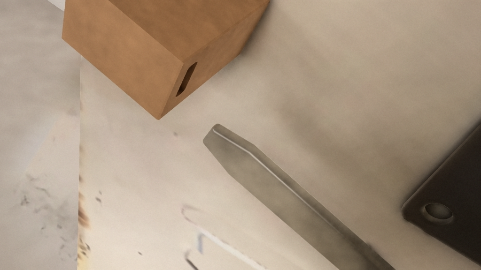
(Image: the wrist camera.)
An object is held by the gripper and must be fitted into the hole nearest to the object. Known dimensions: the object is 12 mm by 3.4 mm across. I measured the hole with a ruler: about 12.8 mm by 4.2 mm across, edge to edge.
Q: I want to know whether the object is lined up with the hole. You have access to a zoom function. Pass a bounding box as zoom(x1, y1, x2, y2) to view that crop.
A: zoom(150, 0, 400, 250)
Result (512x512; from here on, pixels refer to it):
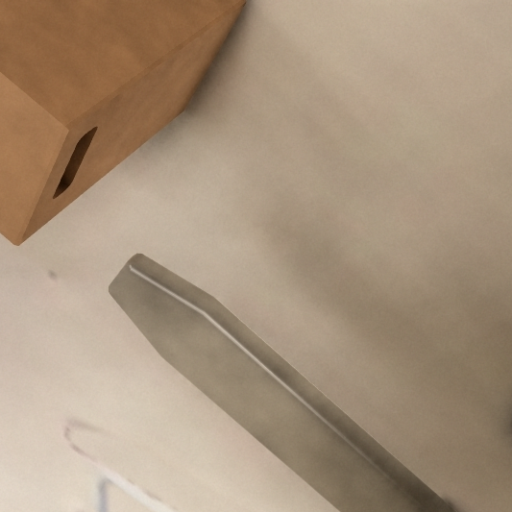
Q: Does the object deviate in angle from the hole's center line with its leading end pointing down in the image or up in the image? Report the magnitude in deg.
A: up, 1 degree
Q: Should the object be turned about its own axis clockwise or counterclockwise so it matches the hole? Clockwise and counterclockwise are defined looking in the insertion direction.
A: counterclockwise
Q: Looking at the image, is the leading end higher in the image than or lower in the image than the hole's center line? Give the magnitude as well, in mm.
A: lower, 6.3 mm
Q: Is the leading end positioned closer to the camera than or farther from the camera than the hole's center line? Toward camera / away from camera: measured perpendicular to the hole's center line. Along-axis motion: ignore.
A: closer
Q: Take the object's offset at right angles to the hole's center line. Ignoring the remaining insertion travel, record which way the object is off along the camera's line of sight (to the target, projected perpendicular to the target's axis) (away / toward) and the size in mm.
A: Toward, 3.1 mm
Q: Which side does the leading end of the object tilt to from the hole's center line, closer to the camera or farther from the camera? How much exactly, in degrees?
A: closer, 4 degrees
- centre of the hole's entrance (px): [74, 163]
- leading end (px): [121, 269]
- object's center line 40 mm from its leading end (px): [368, 485]
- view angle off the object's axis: 87 degrees
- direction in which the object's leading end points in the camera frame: [-0.75, -0.66, 0.00]
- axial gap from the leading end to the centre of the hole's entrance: 13.6 mm
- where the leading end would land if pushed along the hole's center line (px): [37, 198]
